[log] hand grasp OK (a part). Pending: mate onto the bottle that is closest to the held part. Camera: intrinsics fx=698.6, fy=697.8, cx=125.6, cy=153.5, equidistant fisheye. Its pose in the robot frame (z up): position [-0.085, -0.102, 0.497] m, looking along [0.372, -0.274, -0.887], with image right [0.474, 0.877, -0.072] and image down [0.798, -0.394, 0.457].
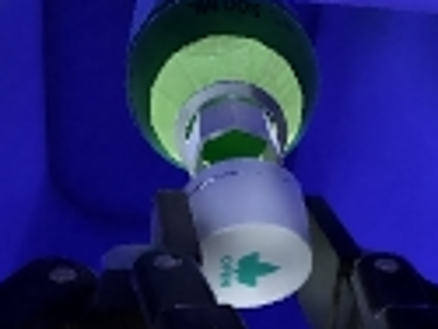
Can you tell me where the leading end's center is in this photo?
(240, 202)
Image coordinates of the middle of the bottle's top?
(235, 167)
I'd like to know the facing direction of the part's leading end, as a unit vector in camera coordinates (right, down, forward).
[0.02, -0.67, 0.74]
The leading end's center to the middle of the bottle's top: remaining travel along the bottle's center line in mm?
14 mm
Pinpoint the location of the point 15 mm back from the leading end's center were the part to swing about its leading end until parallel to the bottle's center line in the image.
(245, 237)
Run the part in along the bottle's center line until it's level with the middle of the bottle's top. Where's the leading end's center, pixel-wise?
(237, 175)
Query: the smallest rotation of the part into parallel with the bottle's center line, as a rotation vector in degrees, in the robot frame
[-5, -14, 0]
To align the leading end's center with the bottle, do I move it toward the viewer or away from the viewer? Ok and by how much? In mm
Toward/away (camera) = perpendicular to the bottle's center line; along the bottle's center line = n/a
2 mm toward
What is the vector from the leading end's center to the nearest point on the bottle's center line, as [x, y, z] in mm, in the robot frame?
[-2.2, 0.6, 0.0]
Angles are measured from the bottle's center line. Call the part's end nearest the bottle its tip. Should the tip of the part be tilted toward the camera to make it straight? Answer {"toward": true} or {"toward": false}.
{"toward": false}
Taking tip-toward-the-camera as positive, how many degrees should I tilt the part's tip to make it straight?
-15.1 degrees
